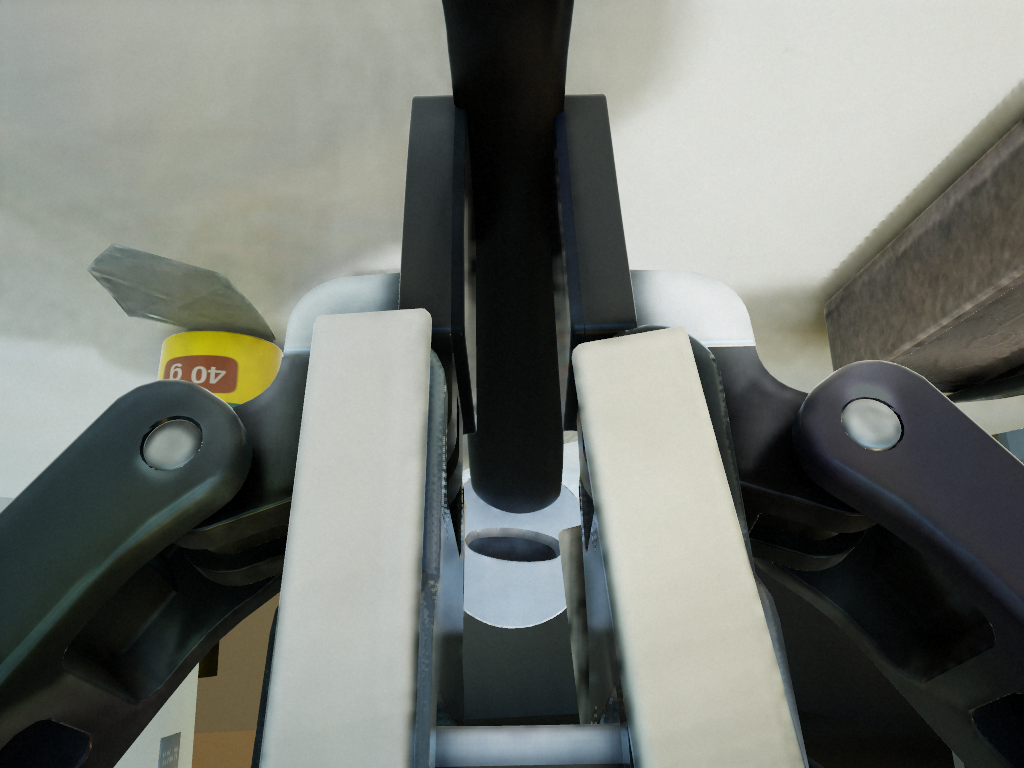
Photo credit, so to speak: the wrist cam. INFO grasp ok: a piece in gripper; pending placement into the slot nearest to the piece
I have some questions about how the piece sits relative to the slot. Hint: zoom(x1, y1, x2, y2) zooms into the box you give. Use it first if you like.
zoom(340, 290, 660, 610)
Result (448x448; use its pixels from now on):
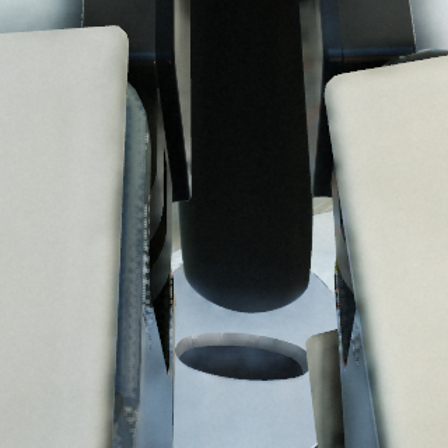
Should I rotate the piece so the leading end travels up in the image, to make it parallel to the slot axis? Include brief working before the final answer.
Leading end at (245, 307)
50 mm back along its center line: (248, 114)
If it were straight, that would be at (257, 246)
The difference has a component of 138.1 px up in the image
At about 8.07 px/mm, that's 138.1 / 8.07 = 17.1 mm
Its rear end leans asin(17.1 / 50) = 20° that way, so its leading end points down in the image
Answer: yes
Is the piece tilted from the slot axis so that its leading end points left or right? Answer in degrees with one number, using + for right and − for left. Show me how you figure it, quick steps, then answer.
Leading end at (245, 307)
50 mm back along its center line: (248, 114)
If it were straight, that would be at (257, 246)
The difference has a component of 7.8 px left
At about 8.32 px/mm, that's 7.8 / 8.32 = 0.9 mm
Its rear end leans asin(0.9 / 50) = 1° that way, so its leading end points right
Answer: 1
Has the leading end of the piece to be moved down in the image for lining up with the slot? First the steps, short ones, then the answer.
Leading end at (245, 307), slot at (243, 356)
Gap along the axis ≈ 12.9 mm
Pushed straight in, it lands at (243, 317)
Its miss has a component of 38.7 px up in the image
Scale that way ≈ 5.96 px/mm
Offset = 38.7 / 5.96 = 6.5 mm
Answer: yes
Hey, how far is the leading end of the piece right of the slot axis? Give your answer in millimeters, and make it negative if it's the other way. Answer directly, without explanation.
0.1
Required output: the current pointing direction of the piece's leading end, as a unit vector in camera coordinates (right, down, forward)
[0.00, 0.60, 0.80]
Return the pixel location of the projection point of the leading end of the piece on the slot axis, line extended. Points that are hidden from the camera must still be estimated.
(245, 348)
